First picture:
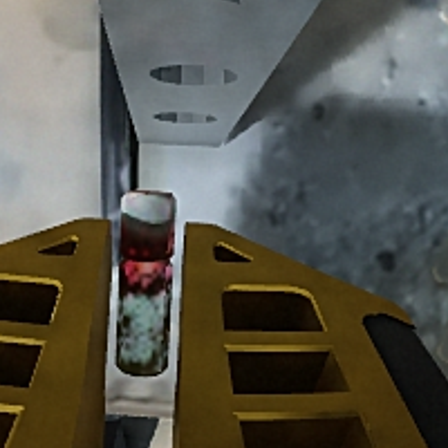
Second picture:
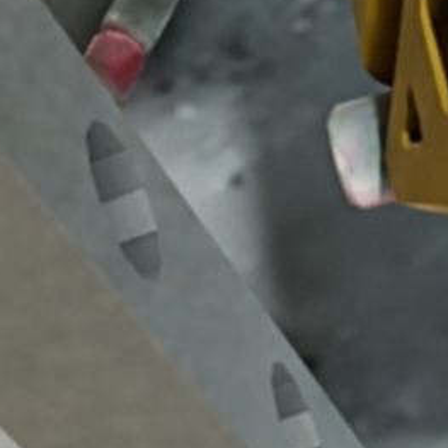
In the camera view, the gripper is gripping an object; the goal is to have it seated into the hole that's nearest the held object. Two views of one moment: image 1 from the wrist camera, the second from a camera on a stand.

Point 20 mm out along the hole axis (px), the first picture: x=188, y=202
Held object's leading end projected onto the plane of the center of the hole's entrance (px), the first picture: x=156, y=70
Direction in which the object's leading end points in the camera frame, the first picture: [0.05, -0.99, 0.12]
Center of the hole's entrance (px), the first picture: x=193, y=76
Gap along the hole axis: 18.8 mm
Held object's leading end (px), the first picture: x=149, y=192
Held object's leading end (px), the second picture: x=338, y=160
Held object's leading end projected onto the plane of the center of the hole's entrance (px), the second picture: x=120, y=242
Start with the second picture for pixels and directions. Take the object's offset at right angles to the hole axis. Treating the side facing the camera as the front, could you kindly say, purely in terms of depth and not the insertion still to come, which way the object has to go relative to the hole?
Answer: Toward the back
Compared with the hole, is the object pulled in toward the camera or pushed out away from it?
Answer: Pulled in
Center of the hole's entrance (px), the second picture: x=124, y=201
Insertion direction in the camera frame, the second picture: [-0.92, 0.32, 0.21]
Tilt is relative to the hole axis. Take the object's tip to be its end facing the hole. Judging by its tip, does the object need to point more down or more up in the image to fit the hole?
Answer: down
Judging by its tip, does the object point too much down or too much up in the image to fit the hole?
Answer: up
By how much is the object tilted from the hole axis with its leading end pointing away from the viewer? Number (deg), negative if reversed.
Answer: -5.5
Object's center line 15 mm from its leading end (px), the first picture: x=145, y=289
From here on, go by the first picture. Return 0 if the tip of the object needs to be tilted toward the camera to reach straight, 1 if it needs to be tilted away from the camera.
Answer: 1
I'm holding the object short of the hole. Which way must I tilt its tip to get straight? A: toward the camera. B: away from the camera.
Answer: B
